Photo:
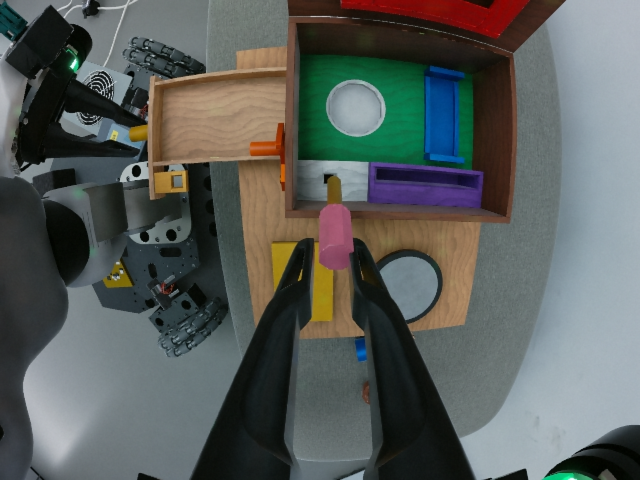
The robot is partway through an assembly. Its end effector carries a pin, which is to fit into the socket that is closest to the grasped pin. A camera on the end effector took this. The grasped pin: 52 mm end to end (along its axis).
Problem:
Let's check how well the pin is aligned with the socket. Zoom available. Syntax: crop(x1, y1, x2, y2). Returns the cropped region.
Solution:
crop(290, 140, 390, 240)
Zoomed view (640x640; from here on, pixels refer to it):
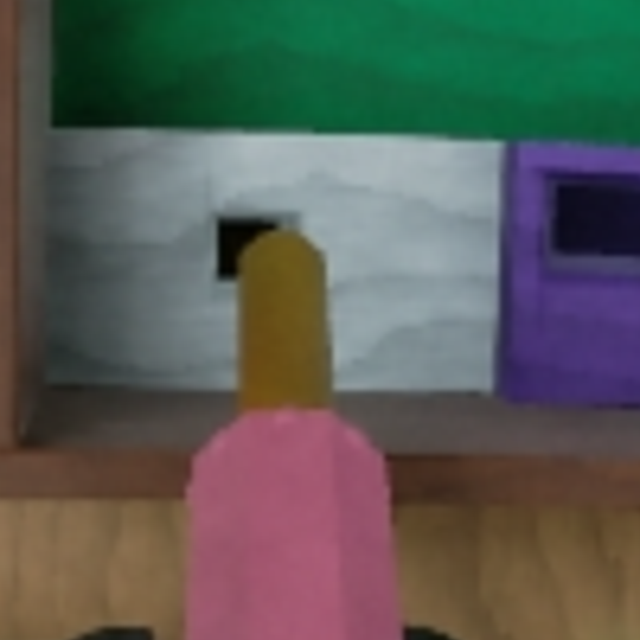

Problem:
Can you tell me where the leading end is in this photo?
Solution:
[281, 249]

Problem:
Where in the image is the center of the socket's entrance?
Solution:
[254, 256]

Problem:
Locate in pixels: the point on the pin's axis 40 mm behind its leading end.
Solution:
[291, 602]

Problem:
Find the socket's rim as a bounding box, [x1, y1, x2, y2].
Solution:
[210, 213, 297, 300]

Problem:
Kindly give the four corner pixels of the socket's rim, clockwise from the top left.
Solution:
[211, 213], [297, 214], [296, 300], [210, 298]

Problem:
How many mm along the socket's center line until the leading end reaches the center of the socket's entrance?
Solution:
Can't tell exactly from nearly end-on: about 34 to 53 mm. A look from the side would help.

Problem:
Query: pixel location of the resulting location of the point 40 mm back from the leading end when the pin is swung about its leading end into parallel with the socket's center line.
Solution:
[339, 293]

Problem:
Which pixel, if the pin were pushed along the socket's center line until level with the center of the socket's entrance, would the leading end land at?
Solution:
[249, 224]

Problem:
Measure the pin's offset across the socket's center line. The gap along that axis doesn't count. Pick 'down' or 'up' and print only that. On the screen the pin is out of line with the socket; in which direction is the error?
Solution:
up

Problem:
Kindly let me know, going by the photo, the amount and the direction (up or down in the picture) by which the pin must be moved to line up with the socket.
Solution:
Down, 3 mm

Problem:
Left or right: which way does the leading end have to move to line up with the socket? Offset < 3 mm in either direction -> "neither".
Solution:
neither

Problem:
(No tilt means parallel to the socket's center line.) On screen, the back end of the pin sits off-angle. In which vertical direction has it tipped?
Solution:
Down

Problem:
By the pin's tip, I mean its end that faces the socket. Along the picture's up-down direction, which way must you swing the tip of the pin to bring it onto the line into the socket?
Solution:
Downward

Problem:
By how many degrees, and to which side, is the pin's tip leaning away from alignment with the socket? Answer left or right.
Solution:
2.7 degrees, right

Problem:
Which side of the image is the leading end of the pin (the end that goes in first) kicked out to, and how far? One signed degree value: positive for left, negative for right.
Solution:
-2.7°
